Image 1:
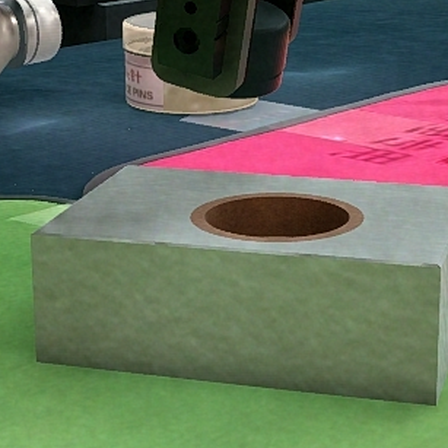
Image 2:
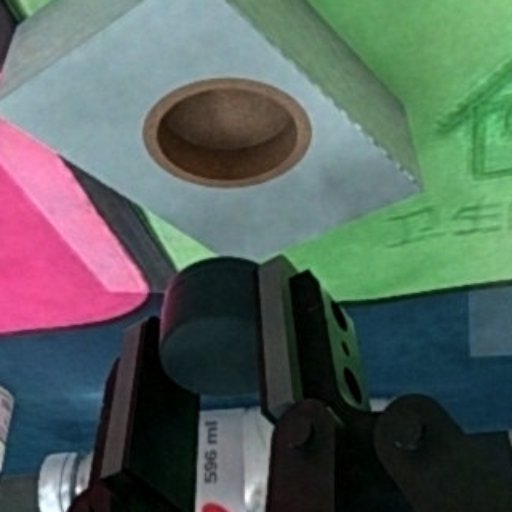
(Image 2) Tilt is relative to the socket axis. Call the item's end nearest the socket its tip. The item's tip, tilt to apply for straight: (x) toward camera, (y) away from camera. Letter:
x
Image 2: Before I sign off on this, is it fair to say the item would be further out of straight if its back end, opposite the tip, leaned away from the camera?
No
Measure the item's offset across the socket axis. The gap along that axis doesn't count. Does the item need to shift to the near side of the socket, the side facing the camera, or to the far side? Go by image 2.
near
